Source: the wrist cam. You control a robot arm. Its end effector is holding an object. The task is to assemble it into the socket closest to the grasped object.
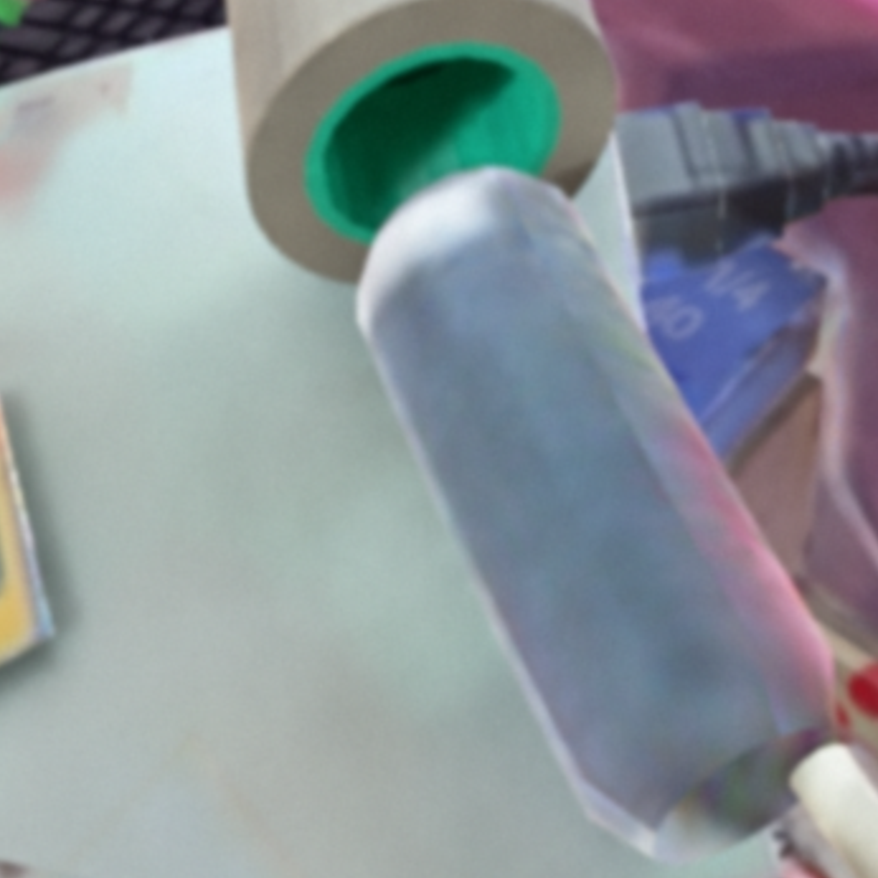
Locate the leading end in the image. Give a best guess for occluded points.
(454, 240)
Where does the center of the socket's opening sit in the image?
(433, 149)
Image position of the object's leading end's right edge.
(545, 199)
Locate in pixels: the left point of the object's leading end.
(364, 284)
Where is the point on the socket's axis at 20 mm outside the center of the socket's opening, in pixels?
(470, 287)
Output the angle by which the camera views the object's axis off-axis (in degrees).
45
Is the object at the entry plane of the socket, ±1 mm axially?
no
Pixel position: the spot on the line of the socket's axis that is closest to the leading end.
(458, 242)
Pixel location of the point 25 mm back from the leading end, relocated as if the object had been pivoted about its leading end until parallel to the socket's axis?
(513, 442)
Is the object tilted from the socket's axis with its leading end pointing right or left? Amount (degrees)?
8 degrees left
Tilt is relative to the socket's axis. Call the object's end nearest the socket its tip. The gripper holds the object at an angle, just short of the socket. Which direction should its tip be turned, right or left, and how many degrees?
Right, 8 degrees
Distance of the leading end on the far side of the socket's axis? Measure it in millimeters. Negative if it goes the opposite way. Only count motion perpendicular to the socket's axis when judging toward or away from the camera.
-0.4
